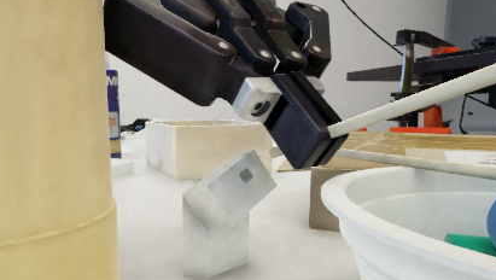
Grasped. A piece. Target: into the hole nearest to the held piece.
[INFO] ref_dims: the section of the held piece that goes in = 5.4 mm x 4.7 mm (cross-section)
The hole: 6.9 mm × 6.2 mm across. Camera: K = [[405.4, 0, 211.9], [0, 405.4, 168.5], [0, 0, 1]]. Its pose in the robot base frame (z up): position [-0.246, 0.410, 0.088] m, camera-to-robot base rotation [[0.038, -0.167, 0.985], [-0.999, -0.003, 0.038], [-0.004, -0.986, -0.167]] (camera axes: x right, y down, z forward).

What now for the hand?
Turn the piece 12° counterclockwise, as seen from its back end. Shift the piece 5.8 mm toward the bottom of the picture and 5.8 mm to the near side. Then guide it straight in.
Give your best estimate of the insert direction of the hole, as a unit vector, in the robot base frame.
[0.78, 0.52, -0.34]
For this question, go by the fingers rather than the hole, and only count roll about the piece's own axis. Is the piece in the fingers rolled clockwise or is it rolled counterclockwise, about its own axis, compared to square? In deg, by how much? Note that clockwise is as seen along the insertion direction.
Hard to tell from this view: probably between 2° clockwise and 30° counterclockwise. A closer look or another angle would help.
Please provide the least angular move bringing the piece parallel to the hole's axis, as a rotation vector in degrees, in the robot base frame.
[-1, 1, 0]
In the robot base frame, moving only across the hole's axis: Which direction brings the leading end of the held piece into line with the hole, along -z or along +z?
-z
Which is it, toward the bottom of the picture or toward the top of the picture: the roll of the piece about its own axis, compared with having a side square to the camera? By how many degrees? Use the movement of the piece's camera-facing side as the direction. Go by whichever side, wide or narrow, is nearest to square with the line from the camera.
Unclear from this view: somewhere between 13° up and 19° down. I'd look again from closer, or from another side.
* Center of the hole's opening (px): [246, 175]
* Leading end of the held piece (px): [273, 152]
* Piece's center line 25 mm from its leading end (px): [311, 139]
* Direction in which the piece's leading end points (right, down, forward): [-0.49, 0.19, 0.85]
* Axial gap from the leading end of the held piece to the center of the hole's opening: 18.4 mm
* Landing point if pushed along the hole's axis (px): [251, 161]
